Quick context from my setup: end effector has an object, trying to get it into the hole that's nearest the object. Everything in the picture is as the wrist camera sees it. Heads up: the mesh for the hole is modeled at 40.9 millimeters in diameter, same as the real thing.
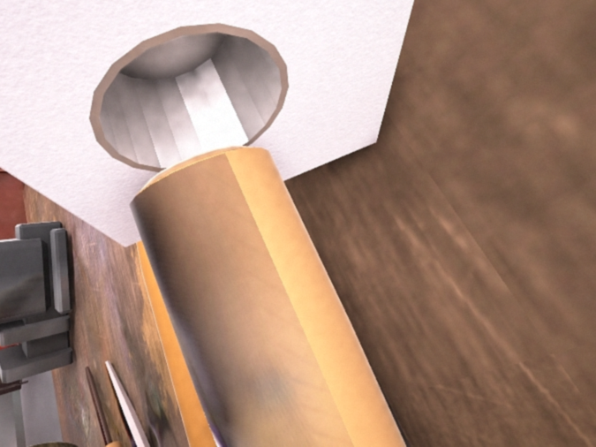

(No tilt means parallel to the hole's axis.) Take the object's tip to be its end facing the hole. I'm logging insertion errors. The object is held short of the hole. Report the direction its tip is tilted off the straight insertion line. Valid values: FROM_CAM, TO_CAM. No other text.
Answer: TO_CAM
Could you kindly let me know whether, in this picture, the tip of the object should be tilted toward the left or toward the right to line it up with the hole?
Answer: The tip should be tilted toward the right.
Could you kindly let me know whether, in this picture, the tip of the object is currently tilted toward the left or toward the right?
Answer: The tip is tilted toward the left.
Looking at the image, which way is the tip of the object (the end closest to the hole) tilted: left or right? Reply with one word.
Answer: left
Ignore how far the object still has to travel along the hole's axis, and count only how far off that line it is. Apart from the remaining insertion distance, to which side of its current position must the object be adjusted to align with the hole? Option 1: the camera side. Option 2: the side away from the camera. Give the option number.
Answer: 1
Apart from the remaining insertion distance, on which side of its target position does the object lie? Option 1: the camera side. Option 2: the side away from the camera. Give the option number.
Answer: 2
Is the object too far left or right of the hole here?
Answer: left
